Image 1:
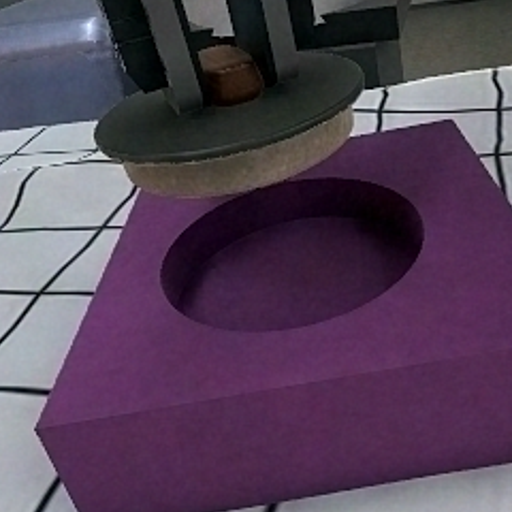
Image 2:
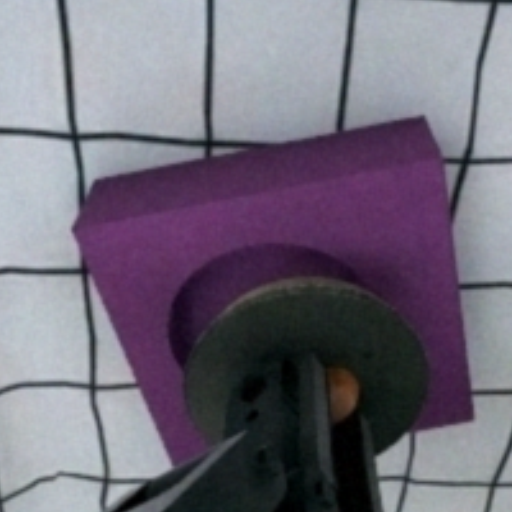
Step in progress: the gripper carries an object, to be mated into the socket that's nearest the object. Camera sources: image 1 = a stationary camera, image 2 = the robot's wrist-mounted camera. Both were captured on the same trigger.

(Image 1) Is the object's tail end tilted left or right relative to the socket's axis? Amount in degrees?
0°
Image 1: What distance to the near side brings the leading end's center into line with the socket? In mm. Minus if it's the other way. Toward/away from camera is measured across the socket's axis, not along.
+10.8
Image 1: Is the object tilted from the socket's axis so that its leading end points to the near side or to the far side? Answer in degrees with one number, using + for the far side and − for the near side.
0
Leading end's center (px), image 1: [241, 142]
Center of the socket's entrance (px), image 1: [291, 241]
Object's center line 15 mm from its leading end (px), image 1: [225, 81]
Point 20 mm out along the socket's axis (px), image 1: [273, 164]
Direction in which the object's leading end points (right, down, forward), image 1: [0.18, 0.88, 0.43]
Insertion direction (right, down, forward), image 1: [0.17, 0.88, 0.44]
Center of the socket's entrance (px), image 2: [274, 332]
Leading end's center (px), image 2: [306, 359]
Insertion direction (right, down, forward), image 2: [-0.08, -0.49, 0.87]
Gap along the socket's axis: 22.4 mm
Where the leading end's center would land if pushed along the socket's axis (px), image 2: [303, 306]
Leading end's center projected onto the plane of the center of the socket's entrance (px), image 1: [262, 224]
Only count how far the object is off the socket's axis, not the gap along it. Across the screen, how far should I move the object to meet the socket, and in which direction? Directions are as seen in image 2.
8.4 mm to the left
